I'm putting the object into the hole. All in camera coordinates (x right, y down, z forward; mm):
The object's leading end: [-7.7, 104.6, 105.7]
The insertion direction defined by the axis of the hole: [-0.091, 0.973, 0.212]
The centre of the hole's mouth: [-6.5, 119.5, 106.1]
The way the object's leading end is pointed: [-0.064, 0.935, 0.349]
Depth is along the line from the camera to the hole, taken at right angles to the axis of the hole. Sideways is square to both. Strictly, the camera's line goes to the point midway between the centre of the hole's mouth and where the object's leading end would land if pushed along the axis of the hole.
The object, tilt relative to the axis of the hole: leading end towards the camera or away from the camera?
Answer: away

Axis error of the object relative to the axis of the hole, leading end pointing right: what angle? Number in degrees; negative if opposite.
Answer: 1

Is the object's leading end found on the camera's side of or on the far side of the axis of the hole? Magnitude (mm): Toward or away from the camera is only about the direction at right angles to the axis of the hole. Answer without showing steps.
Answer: far side, 2.6 mm

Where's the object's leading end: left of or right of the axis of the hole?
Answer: left
